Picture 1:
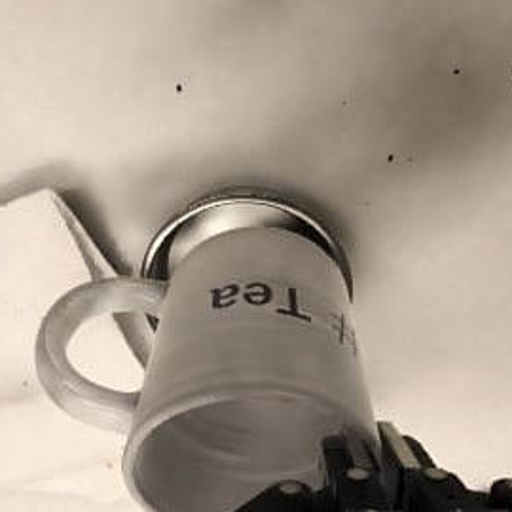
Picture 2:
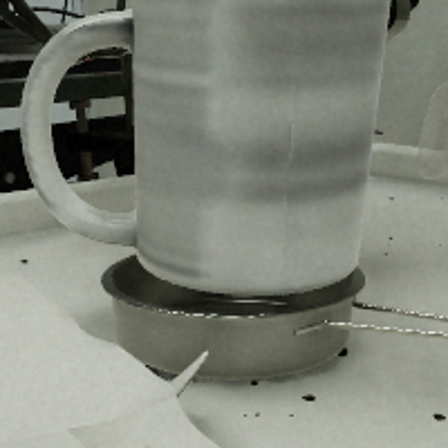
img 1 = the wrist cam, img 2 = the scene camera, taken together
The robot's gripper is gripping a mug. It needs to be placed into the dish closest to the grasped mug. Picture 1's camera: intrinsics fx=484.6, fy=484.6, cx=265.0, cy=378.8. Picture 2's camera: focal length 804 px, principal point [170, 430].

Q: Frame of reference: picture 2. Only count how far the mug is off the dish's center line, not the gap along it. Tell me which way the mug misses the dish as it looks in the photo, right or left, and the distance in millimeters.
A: Right, 5 millimeters
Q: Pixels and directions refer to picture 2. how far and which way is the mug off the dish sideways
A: 5 mm right
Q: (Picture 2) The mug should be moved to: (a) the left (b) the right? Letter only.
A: a
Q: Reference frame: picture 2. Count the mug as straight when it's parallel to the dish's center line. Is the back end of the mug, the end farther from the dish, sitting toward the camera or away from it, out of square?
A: Toward the camera
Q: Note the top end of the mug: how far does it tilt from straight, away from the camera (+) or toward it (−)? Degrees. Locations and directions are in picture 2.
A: -3.7°
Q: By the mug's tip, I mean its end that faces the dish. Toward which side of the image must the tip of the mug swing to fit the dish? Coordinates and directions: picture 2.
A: Right
